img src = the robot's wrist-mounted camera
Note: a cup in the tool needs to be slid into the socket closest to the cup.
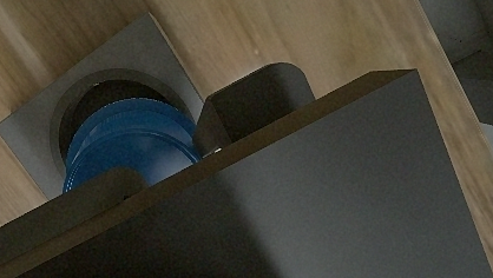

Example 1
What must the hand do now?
Swing the cup's tail end 11 deg to the left and 6 deg toward the bottom of the picture, pivoting on its leading end. Move the cup 13 mm to the left and 9 mm toward the top of the picture. Then push it straight in.
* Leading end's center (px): (138, 168)
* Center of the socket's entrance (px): (121, 146)
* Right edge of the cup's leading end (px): (208, 169)
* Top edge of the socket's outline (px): (119, 79)
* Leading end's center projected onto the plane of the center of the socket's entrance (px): (142, 161)
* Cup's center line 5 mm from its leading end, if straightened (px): (137, 172)
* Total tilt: 12 deg
